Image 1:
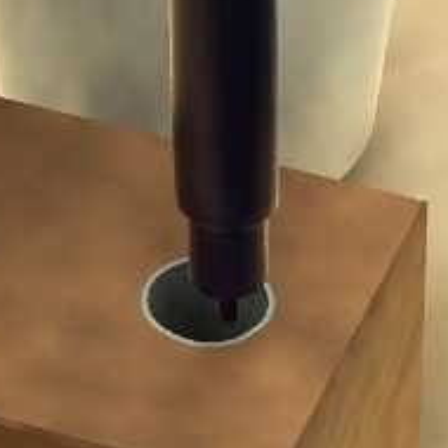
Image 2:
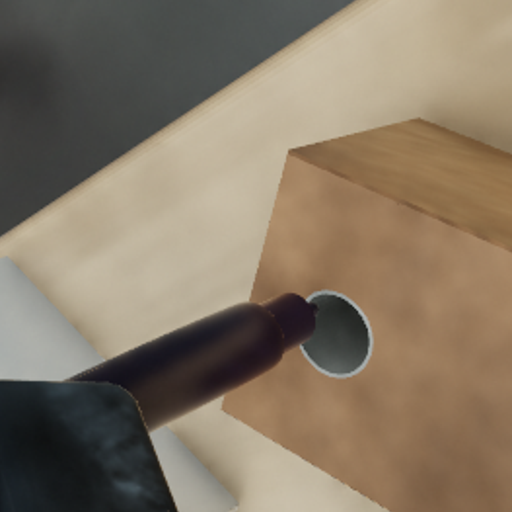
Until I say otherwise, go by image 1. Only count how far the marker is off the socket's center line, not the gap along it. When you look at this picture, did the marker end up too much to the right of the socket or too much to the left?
right
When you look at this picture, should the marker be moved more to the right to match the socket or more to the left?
left
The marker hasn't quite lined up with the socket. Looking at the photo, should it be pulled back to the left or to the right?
It should be pulled back to the left.
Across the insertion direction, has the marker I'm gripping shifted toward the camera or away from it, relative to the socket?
It has shifted toward the camera.
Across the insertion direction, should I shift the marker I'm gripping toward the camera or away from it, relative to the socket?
I should shift it away from the camera.
